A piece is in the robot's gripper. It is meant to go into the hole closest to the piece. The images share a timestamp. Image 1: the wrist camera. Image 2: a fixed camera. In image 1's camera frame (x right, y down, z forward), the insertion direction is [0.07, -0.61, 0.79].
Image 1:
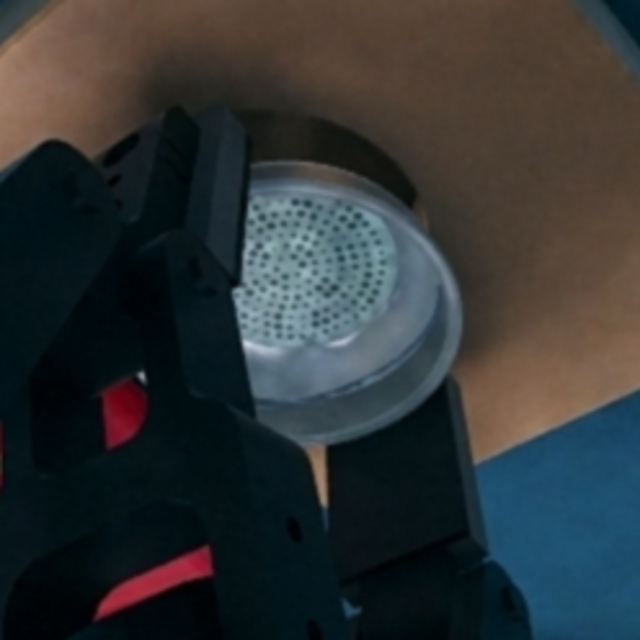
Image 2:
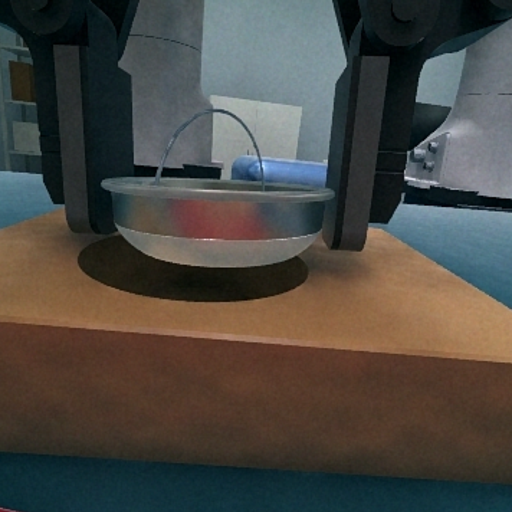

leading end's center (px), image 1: x=289, y=265
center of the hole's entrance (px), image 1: x=263, y=244
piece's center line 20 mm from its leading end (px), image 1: x=286, y=349
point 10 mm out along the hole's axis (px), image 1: x=260, y=286
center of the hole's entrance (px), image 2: x=199, y=256
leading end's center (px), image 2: x=219, y=248
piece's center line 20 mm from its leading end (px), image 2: x=222, y=162
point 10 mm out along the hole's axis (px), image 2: x=201, y=214
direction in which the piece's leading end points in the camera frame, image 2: [-0.05, 0.97, 0.24]
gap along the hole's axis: 2.0 mm
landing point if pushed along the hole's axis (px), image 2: x=219, y=256
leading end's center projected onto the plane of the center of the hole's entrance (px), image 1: x=289, y=257
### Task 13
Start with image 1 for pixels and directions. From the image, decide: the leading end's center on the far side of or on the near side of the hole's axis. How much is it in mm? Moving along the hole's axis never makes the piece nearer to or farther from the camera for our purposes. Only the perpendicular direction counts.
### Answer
2.4 mm to the far side
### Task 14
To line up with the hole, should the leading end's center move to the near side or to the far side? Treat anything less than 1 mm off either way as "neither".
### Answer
near side
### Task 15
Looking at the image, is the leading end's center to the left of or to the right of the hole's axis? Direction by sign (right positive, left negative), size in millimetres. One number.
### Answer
4.3
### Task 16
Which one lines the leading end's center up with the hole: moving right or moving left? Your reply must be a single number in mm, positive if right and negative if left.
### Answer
-4.3
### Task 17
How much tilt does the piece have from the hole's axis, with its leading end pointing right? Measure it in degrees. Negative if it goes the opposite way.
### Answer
-0.4
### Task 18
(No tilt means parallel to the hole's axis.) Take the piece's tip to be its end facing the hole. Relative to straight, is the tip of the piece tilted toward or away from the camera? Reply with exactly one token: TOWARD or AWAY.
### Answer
AWAY
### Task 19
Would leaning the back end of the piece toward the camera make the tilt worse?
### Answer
Yes
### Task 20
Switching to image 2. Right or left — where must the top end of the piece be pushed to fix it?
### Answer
It must be pushed to the right.
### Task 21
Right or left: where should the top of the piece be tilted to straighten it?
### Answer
right
